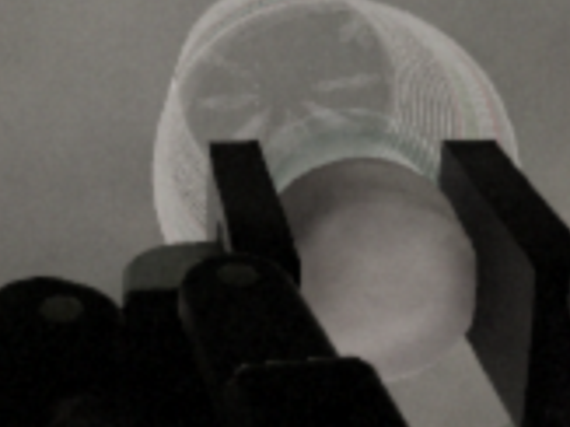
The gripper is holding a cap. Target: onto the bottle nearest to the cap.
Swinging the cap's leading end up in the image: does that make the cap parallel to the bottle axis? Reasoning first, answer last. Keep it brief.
Leading end at [356, 251]
10 mm back along its center line: [372, 290]
If it were straight, that would be at [366, 272]
The difference has a component of 19.2 px down in the image
At about 7.83 px/mm, that's 19.2 / 7.83 = 2.5 mm
Its rear end leans asin(2.5 / 10) = 14° that way, so its leading end points up in the image
Final answer: No
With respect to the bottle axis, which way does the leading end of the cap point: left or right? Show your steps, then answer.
Leading end at [356, 251]
10 mm back along its center line: [372, 290]
If it were straight, that would be at [366, 272]
The difference has a component of 6.9 px right
At about 8.14 px/mm, that's 6.9 / 8.14 = 0.8 mm
Its rear end leans asin(0.8 / 10) = 5° that way, so its leading end points left
Final answer: Left
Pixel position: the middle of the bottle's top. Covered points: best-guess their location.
[355, 224]
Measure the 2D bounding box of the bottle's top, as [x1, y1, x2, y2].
[258, 129, 454, 318]
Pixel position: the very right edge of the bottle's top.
[457, 227]
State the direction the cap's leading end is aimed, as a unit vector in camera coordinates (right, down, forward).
[0.04, -0.30, 0.95]
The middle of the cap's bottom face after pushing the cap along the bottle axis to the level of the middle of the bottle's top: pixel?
[345, 228]
